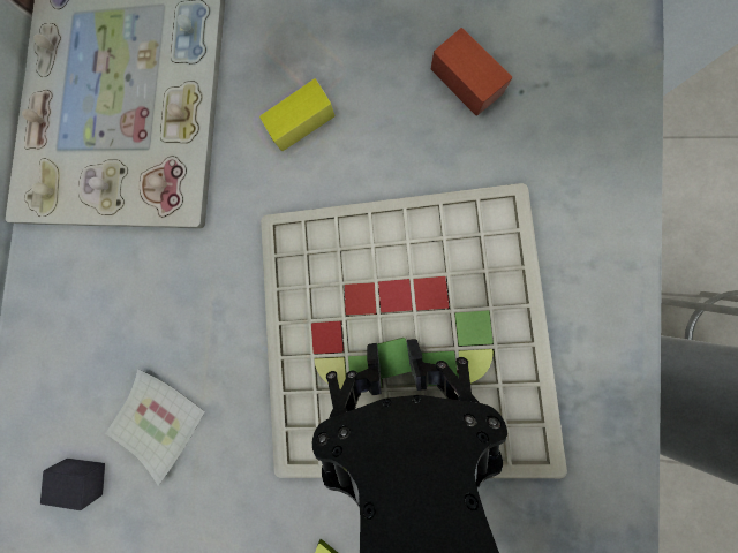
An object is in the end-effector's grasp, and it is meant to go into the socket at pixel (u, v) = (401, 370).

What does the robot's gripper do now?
Swing the object's back end 3.6° left and 2.6° farther from the camera, pivoting on its leading end. Twist it 9.8° clockwise, as seen from its back end. Move the object 6.2 mm right and 11.8 mm farther from the camera. Then push it straight in.

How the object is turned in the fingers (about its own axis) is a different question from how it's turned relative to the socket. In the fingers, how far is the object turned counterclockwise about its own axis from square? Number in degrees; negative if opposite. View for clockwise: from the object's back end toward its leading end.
7.6

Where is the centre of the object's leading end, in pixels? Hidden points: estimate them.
(393, 356)

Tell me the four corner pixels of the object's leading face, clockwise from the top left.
(373, 344), (404, 336), (413, 369), (381, 377)

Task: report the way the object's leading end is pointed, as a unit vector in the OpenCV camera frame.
[0.05, 0.10, 0.99]

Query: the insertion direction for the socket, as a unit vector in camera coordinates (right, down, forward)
[0.11, 0.05, 0.99]

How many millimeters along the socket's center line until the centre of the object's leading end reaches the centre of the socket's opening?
3.2 mm

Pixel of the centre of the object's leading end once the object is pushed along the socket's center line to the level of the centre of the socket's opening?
(393, 355)
